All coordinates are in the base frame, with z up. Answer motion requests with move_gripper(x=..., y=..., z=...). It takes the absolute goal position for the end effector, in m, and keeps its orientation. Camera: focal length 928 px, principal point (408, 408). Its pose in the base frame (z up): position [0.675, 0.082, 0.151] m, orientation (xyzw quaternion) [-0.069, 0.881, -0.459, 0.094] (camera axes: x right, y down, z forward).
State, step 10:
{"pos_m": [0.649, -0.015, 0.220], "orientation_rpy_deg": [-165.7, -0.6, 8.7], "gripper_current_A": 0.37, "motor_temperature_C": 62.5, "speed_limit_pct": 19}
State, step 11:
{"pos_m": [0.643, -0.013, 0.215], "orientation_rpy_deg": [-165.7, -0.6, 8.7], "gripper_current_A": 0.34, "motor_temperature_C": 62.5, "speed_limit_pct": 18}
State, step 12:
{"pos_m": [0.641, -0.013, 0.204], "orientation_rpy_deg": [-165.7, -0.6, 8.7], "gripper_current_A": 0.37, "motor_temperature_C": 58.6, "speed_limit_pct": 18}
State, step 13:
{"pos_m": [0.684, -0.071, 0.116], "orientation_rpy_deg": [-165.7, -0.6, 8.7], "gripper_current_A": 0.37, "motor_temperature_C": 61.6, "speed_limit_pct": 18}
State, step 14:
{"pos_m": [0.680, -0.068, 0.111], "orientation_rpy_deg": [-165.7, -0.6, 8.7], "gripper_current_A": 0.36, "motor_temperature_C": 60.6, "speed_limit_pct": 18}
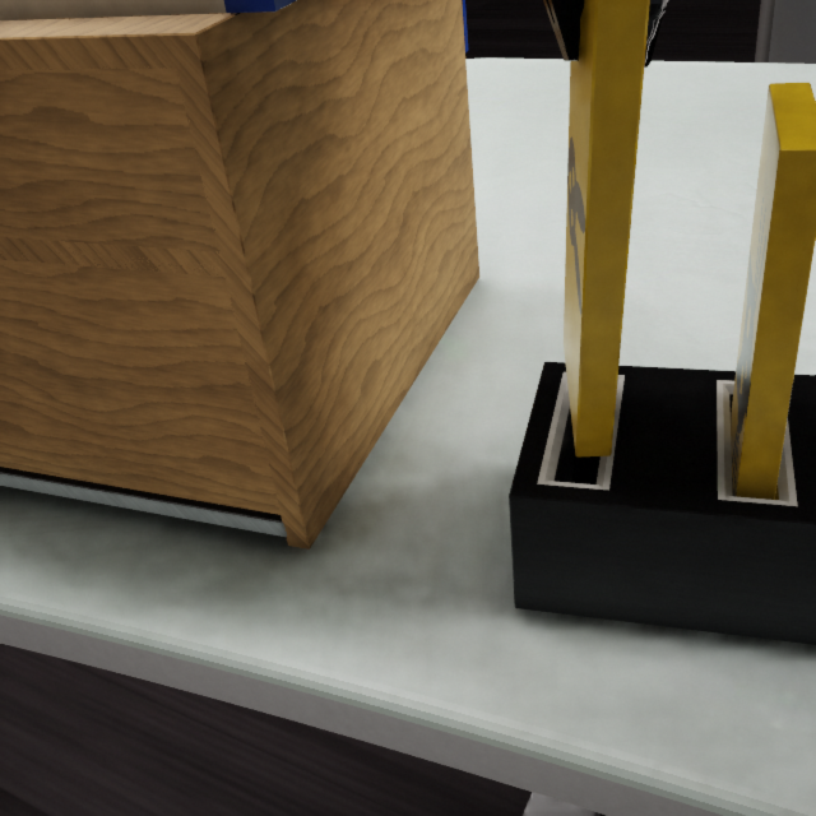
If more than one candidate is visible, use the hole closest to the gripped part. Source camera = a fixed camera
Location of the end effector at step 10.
[0.649, -0.015, 0.220]

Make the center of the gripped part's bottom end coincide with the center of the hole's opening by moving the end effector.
move_gripper(x=0.680, y=-0.066, z=0.105)

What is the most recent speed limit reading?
18%
